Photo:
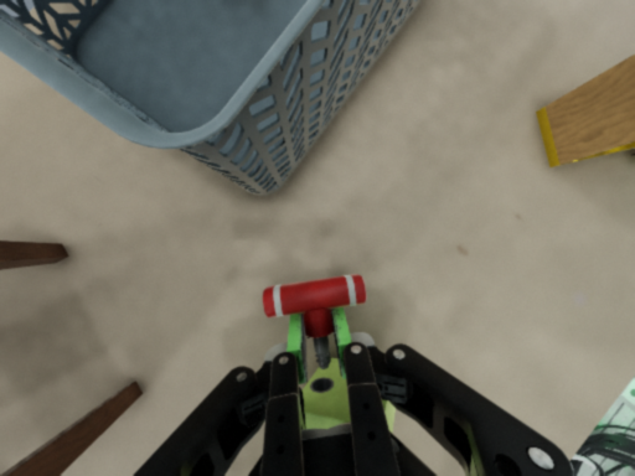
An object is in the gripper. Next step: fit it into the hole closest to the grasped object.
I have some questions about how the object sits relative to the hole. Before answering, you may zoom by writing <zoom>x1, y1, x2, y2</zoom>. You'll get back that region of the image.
<zoom>250, 310, 390, 450</zoom>
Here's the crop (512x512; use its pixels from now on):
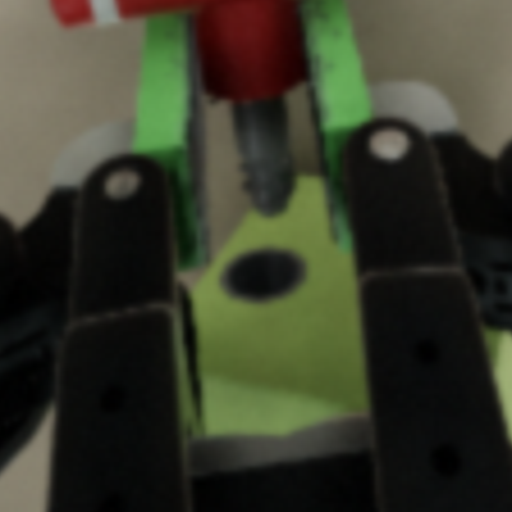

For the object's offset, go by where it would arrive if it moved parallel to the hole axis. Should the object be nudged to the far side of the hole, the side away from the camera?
Yes

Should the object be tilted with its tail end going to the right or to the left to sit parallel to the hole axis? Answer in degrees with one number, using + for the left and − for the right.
-1

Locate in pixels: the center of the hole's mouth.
x=263, y=273

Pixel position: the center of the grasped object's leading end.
x=272, y=210

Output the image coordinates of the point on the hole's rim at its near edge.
x=265, y=296

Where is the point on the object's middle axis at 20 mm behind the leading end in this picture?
x=257, y=96

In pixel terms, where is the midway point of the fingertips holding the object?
x=250, y=39

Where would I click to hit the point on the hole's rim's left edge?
x=227, y=278

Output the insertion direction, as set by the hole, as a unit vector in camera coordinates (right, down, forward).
[0.12, 0.99, -0.02]

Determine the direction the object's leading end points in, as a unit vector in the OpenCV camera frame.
[0.13, 0.99, -0.02]

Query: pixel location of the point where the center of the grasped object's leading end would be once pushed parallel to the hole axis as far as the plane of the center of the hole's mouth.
x=284, y=305
